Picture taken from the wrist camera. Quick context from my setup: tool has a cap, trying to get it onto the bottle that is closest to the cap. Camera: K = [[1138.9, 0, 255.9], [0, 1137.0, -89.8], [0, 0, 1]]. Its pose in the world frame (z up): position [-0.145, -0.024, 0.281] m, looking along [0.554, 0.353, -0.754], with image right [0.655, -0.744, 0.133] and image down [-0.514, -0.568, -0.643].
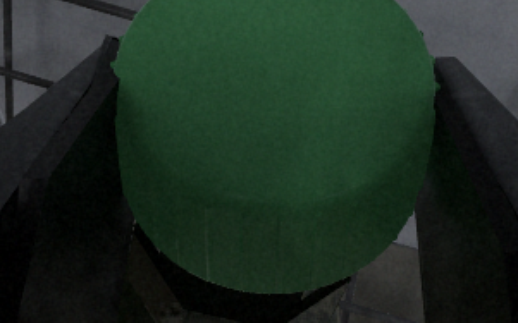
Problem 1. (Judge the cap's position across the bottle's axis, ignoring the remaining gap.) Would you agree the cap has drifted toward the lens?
Yes

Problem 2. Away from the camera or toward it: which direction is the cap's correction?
Away from the camera.

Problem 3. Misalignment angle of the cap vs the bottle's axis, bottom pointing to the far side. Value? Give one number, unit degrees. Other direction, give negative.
-3

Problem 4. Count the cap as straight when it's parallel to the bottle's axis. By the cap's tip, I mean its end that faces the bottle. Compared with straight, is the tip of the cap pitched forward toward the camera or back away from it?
The tip is pitched forward toward the camera.

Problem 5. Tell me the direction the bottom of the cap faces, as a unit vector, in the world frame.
[0.01, -0.15, -0.99]

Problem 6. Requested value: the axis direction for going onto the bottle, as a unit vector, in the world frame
[0.00, 0.00, -1.00]

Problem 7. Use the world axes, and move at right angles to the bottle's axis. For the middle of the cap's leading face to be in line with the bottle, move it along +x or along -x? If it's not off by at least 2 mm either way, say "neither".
neither

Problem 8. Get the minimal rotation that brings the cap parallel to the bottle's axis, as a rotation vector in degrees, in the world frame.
[9, 1, 0]
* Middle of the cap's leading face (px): (270, 155)
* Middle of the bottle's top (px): (251, 214)
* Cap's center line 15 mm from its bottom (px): (273, 79)
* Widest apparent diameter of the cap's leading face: 304 px
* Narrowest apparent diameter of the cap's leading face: 258 px
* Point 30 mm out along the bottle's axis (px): (285, 98)
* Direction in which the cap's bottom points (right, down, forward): [-0.01, 0.72, 0.70]
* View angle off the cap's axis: 34 deg
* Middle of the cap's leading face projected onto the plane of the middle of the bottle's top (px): (251, 220)
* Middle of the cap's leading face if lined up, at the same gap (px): (270, 148)
